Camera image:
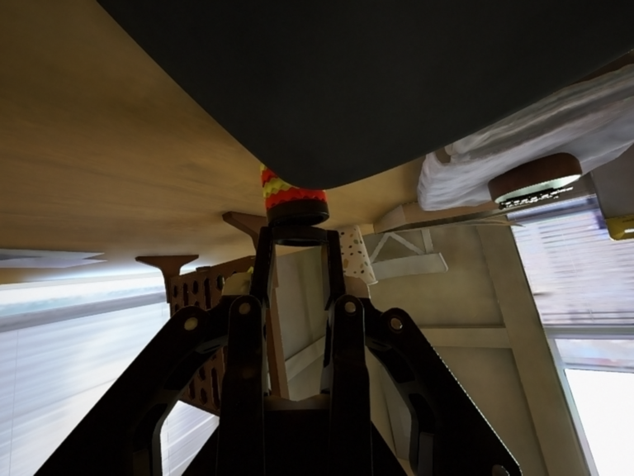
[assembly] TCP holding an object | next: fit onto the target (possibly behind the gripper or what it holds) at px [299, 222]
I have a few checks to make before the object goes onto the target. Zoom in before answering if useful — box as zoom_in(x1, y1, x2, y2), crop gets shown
zoom_in(220, 160, 340, 280)
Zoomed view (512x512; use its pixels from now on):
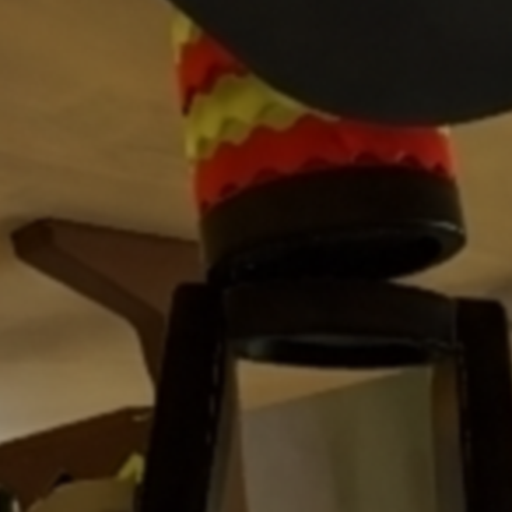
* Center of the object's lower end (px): [339, 304]
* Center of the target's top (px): [338, 264]
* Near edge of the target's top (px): [332, 227]
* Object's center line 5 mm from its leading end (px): [338, 343]
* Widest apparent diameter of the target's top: 265 px
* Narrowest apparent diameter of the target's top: 65 px
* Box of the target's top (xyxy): [206, 223, 468, 298]
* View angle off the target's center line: 76 degrees
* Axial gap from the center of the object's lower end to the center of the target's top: 3.4 mm
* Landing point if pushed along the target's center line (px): [335, 279]
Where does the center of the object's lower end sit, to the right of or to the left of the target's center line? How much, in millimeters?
Left, 0.6 mm
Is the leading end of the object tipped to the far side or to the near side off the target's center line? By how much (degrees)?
0 degrees
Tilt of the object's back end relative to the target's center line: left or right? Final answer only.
Left
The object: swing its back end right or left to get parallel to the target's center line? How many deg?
Right, 11 degrees
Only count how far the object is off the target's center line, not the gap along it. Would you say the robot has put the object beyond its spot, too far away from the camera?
Yes
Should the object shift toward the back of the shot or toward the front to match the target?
Toward the front
